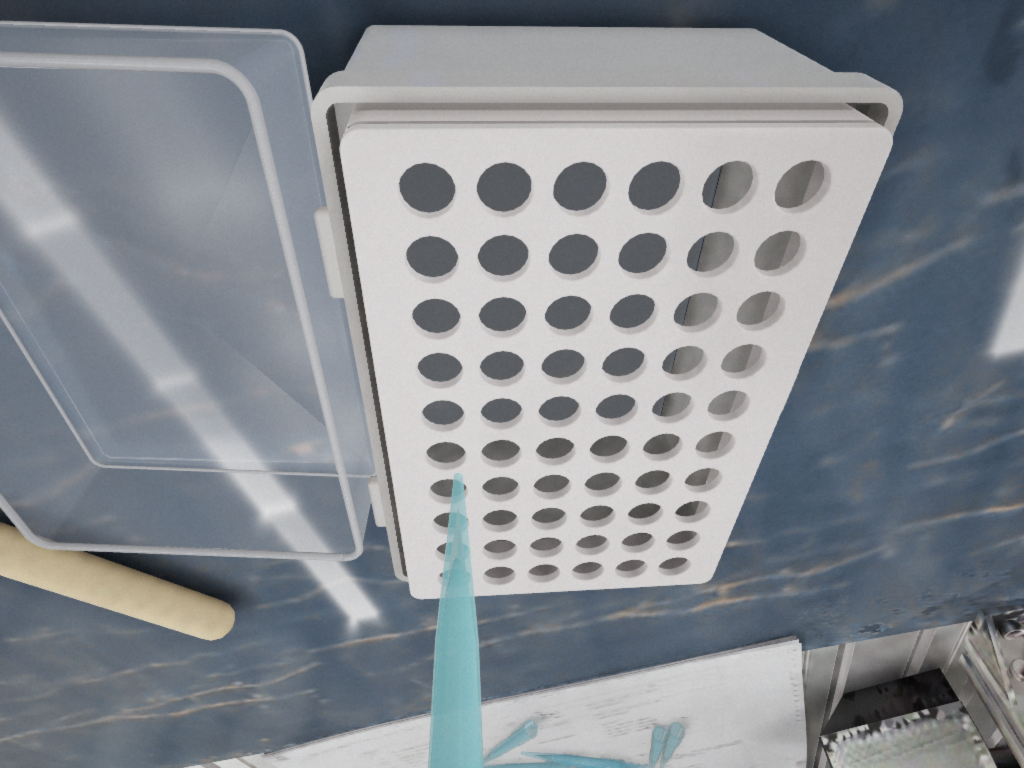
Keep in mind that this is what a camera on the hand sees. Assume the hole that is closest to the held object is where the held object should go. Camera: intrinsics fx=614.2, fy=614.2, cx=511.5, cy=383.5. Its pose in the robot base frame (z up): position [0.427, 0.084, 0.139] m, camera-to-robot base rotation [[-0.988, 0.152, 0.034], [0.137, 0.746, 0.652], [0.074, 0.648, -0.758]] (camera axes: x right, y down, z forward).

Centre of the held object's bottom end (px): (458, 475)
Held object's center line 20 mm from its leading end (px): (457, 572)
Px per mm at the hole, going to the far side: 3.6
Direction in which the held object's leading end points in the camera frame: [-0.06, -0.64, 0.76]
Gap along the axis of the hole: 7 mm
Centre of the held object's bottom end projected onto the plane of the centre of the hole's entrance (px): (458, 449)

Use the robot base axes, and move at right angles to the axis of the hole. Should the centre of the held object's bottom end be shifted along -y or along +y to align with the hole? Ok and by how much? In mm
+y, 2 mm

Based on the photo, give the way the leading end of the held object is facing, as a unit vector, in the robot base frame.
[-0.01, 0.01, -1.00]

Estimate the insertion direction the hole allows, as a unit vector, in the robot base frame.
[0.00, 0.00, -1.00]

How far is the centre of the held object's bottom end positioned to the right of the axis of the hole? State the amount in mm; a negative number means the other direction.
2

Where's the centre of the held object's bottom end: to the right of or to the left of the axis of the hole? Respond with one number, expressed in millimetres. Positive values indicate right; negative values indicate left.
2

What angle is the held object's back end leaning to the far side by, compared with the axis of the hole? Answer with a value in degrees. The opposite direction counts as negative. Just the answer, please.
0

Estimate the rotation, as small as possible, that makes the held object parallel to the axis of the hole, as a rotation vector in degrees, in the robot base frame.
[-1, -1, 0]

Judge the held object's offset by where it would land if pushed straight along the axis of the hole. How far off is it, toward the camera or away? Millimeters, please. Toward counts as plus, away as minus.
+2 mm

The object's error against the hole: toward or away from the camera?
Toward
